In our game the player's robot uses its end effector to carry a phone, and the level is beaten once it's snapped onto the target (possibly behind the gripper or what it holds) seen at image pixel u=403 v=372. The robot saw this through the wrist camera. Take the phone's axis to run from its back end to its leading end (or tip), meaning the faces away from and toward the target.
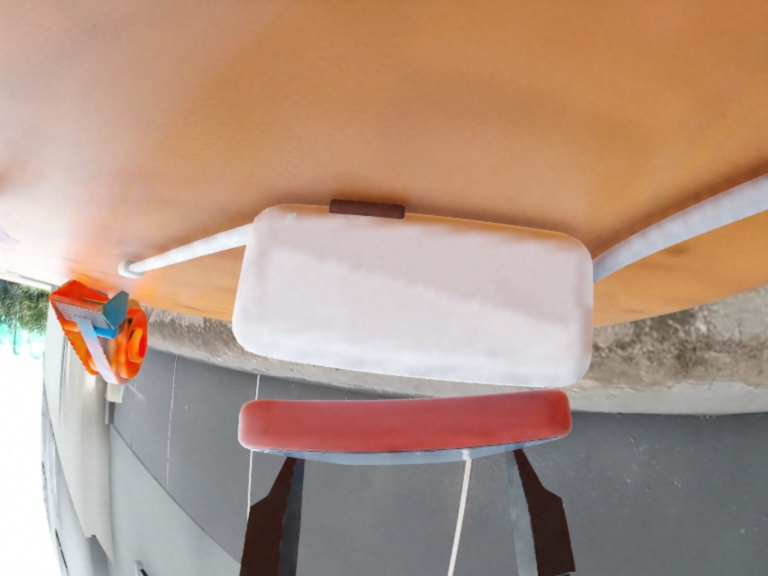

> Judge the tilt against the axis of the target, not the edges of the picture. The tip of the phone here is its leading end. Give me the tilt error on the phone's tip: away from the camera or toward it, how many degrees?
Away from the camera, 16°

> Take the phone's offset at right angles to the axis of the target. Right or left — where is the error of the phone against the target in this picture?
Right

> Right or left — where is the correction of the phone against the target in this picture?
Left

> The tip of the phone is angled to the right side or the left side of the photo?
It is angled to the left side.

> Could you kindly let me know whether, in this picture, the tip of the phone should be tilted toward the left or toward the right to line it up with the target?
The tip should be tilted toward the right.

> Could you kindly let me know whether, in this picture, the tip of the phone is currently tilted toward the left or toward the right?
The tip is tilted toward the left.
